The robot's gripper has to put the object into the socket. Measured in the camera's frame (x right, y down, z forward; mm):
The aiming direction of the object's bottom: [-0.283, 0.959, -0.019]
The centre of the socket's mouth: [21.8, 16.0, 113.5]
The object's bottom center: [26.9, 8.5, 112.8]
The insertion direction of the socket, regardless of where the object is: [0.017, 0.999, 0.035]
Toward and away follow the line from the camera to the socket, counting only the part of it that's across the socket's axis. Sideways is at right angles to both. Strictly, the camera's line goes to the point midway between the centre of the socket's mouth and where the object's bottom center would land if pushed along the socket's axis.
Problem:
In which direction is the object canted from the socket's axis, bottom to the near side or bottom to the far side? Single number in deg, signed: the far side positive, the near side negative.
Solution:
-7
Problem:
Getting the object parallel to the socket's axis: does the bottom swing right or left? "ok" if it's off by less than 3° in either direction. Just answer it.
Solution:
Right
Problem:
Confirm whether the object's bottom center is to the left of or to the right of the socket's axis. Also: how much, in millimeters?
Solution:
Right, 5.3 mm
